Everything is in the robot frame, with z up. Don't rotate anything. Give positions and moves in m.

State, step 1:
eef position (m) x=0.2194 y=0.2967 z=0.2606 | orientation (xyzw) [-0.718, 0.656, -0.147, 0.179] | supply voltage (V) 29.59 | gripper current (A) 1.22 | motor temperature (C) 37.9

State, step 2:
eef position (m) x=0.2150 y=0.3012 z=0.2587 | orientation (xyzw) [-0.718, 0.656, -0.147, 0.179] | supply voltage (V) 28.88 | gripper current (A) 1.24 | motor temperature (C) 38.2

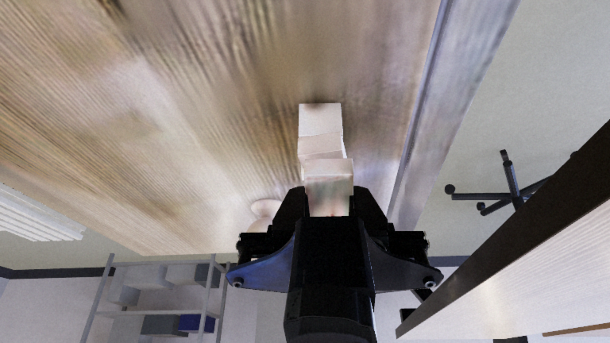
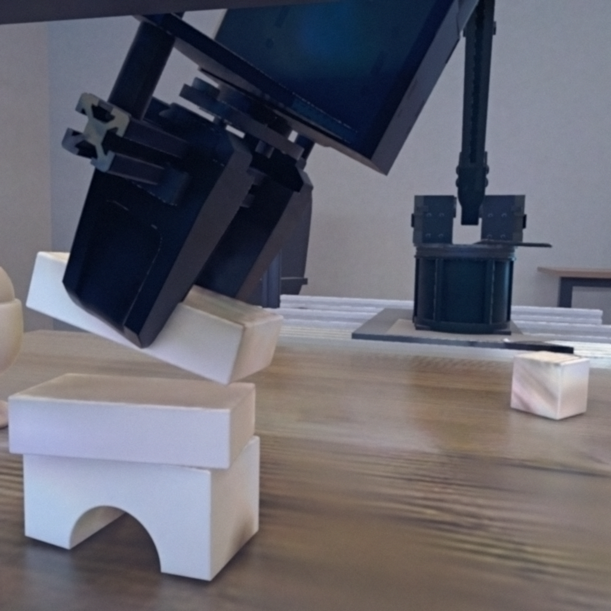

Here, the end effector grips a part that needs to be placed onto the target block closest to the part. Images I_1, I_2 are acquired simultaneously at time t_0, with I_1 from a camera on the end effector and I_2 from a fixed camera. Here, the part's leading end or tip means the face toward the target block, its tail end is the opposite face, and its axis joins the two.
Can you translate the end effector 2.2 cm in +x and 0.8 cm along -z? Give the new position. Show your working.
Now at x=0.2150 y=0.3012 z=0.2587
Move by x=0.0220 y=0.0000 z=-0.0080
x: 0.2150 + 0.0220 = 0.2370
y: 0.3012 + 0.0000 = 0.3012
z: 0.2587 - 0.0080 = 0.2507
Answer: x=0.2370 y=0.3012 z=0.2507
